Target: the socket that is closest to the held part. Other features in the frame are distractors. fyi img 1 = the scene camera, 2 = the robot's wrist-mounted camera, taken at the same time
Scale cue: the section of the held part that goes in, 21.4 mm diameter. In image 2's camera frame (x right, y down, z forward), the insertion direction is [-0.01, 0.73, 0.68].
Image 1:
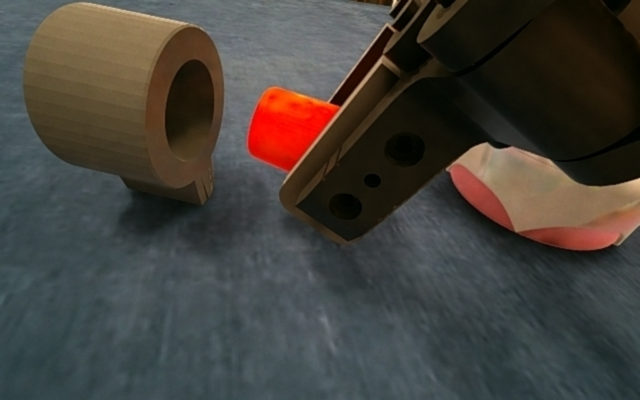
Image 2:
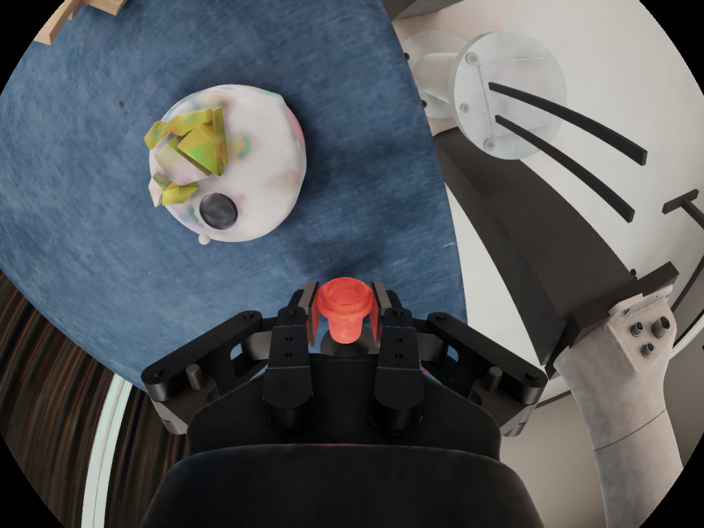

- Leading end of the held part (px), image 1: (258, 120)
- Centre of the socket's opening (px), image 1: (192, 112)
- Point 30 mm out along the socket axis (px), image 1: (304, 137)
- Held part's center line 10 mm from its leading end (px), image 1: (293, 133)
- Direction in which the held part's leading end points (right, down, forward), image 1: [-0.94, -0.34, -0.04]
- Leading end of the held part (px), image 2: (345, 333)
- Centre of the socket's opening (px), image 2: (350, 346)
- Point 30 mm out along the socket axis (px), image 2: (350, 321)
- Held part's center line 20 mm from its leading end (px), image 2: (345, 310)
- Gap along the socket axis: 17 mm
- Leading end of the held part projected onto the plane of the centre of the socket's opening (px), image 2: (345, 346)
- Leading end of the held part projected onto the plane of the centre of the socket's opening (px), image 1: (198, 107)

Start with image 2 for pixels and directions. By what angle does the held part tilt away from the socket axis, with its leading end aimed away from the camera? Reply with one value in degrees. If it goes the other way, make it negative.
-9

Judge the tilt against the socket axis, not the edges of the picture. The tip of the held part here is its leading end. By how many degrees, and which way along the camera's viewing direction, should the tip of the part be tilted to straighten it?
9° away from the camera

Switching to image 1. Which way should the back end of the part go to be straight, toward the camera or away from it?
Toward the camera, by 4°.

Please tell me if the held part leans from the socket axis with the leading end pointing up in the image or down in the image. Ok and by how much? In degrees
8° up

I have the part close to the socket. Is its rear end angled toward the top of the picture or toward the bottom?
Bottom
